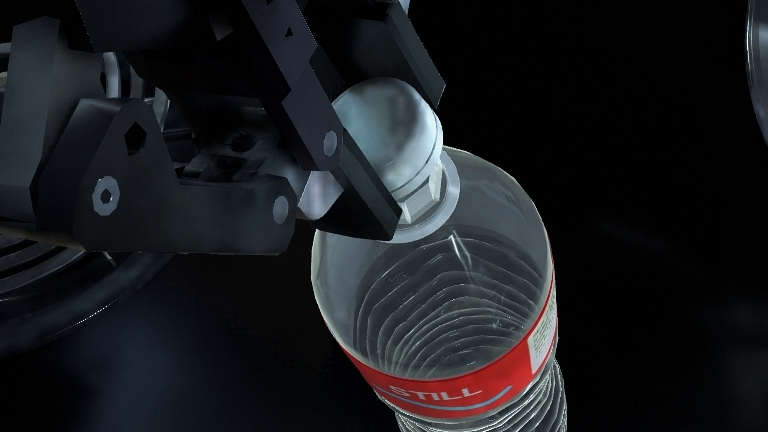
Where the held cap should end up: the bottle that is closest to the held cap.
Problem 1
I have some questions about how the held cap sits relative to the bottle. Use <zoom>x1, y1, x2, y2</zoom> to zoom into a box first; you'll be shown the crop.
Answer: <zoom>310, 80, 490, 260</zoom>
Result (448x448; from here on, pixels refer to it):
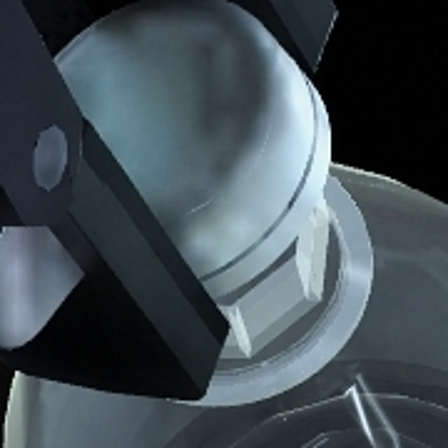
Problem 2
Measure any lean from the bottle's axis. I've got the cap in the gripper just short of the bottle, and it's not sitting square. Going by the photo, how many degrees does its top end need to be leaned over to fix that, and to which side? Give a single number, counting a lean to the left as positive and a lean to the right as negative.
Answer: -12.8°
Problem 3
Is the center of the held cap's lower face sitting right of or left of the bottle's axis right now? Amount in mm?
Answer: Right, 1 mm
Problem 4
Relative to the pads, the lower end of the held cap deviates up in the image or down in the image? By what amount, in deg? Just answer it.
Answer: Down, 0.7°
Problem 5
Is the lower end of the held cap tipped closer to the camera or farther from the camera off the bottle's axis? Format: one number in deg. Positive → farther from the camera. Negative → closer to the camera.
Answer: -6.6
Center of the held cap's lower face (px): [195, 179]
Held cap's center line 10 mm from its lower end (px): [148, 120]
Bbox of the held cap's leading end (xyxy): [62, 53, 333, 311]
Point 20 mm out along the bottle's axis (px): [159, 100]
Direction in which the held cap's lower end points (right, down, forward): [0.42, 0.48, 0.77]
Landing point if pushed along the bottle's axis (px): [205, 208]
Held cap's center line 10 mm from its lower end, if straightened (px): [174, 120]
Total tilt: 14.4°
